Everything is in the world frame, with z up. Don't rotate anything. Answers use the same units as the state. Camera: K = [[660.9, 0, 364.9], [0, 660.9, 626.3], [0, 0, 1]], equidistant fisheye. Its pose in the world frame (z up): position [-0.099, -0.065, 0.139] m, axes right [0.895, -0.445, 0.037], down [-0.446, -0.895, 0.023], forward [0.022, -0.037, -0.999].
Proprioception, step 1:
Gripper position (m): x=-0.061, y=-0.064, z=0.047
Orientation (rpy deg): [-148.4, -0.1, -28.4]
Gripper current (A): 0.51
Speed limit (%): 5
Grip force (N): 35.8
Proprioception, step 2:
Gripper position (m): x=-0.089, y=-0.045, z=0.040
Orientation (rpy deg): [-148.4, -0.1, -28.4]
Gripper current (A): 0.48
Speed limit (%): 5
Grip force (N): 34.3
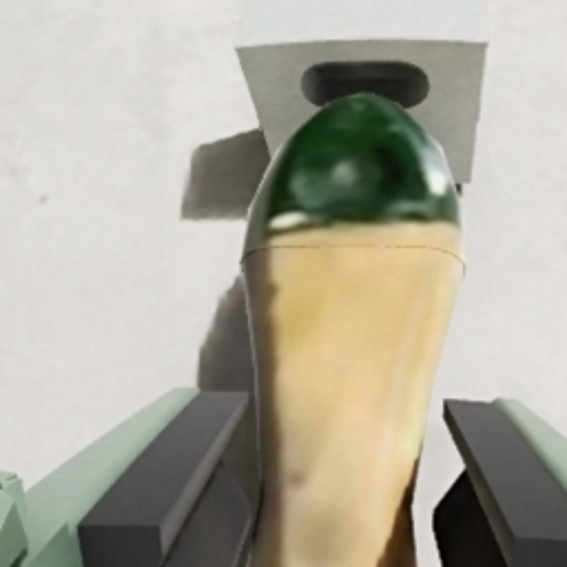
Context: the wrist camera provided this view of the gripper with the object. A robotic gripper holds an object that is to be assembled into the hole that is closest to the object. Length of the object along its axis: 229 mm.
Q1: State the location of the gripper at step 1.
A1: x=-0.061, y=-0.064, z=0.047
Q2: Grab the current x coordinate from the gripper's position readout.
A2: -0.089
